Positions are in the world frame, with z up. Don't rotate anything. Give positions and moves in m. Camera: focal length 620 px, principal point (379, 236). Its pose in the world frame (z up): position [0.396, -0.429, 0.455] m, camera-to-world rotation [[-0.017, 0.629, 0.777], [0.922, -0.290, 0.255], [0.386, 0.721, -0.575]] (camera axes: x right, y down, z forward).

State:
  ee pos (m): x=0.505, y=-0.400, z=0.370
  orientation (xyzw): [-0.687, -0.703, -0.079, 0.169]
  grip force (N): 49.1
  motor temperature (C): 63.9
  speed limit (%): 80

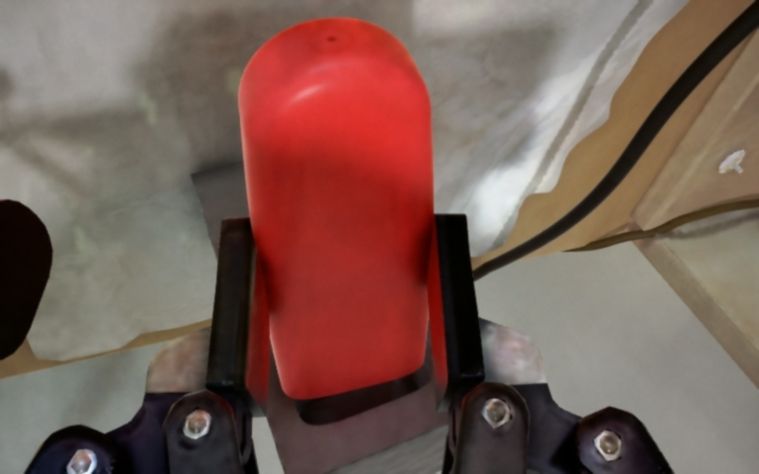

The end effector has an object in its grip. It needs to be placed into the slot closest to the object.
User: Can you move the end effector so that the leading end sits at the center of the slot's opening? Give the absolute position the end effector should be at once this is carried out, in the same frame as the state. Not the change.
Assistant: x=0.511, y=-0.398, z=0.374
